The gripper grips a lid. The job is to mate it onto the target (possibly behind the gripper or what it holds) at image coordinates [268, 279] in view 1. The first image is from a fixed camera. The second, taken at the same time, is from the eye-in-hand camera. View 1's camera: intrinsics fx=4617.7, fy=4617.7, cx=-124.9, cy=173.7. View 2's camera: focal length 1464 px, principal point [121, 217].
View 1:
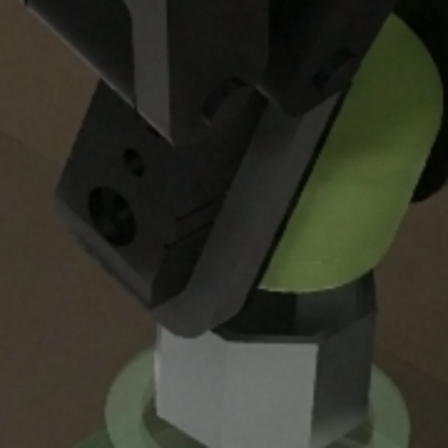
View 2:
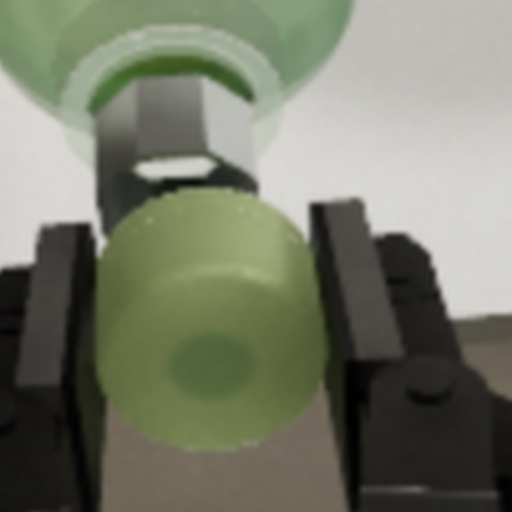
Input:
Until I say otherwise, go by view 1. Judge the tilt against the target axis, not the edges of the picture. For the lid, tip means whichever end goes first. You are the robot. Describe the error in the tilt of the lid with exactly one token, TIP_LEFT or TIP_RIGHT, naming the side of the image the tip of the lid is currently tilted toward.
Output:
TIP_LEFT
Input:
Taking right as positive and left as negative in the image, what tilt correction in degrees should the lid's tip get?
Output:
13°
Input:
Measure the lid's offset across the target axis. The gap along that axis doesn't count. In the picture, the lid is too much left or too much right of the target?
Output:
Too much left
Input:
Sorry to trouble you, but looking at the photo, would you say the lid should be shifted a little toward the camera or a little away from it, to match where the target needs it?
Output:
away
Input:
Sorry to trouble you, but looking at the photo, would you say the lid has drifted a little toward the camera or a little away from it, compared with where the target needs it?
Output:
toward
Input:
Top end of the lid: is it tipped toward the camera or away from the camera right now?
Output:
toward
